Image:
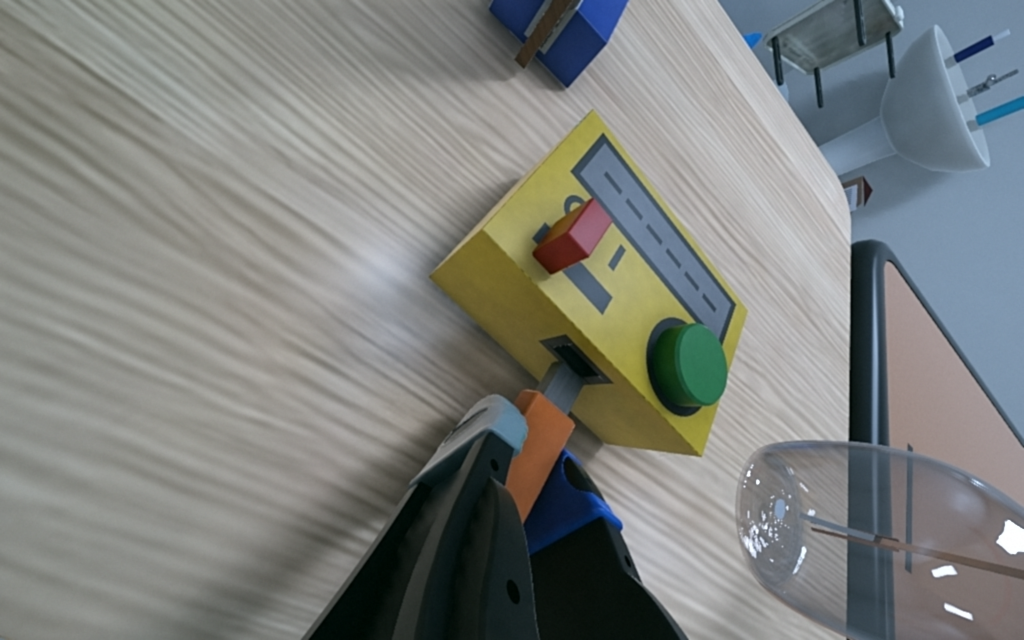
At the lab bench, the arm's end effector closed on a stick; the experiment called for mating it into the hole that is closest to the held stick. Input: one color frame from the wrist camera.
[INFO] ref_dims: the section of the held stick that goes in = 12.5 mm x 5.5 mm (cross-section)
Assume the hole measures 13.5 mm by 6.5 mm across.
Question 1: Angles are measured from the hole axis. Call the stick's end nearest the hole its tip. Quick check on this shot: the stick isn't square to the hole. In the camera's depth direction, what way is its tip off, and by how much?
Toward the camera, 6°

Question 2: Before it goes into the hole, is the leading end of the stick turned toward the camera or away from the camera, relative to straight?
toward

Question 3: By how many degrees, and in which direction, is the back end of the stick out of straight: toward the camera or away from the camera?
6°, away from the camera

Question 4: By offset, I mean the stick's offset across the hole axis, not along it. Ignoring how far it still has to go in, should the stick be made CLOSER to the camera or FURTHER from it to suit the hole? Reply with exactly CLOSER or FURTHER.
CLOSER
